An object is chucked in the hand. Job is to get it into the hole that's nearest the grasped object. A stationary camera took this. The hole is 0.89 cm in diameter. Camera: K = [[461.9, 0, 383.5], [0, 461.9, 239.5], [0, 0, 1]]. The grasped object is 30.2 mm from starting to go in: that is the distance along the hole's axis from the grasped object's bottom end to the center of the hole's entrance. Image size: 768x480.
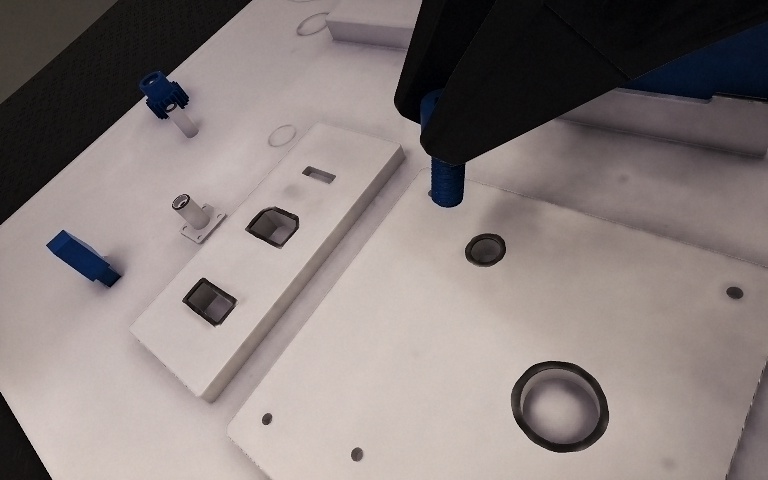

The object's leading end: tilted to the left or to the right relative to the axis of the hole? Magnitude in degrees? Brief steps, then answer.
Leading end at (447, 197)
10 mm back along its center line: (448, 167)
If it were straight, that would be at (438, 171)
The difference has a component of 10.4 px to the right
At about 4.19 px/mm, that's 10.4 / 4.19 = 2.5 mm
Its rear end leans asin(2.5 / 10) = 14° that way, so its leading end points to the left
So: 14° left
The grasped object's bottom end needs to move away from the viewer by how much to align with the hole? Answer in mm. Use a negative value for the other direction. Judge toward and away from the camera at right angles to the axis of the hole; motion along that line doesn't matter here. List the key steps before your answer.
Leading end at (447, 197), hole at (485, 249)
Gap along the axis ≈ 30.2 mm
Pushed straight in, it lands at (467, 259)
Its miss has a component of 4.8 px toward the viewer
Scale that way ≈ 2.69 px/mm
Offset = 4.8 / 2.69 = 1.8 mm
So: 1.8
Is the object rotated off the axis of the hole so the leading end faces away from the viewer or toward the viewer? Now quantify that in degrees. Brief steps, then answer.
If it were straight, the object would be seen about 42° from end-on
It's seen about 47° from end-on
Its rear end leans 47 - 42 = 5° away from the viewer, so its leading end points toward the viewer
So: 5° toward
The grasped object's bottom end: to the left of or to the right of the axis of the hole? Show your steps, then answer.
Leading end at (447, 197), hole at (485, 249)
Gap along the axis ≈ 30.2 mm
Pushed straight in, it lands at (467, 259)
Its miss has a component of 19.9 px to the left
Scale that way ≈ 3.3 px/mm
Offset = 19.9 / 3.3 = 6.0 mm
So: left
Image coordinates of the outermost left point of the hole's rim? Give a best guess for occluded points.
(471, 253)
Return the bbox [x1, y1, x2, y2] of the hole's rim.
[470, 237, 500, 262]
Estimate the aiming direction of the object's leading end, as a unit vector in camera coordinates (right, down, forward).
[0.08, 0.67, 0.74]
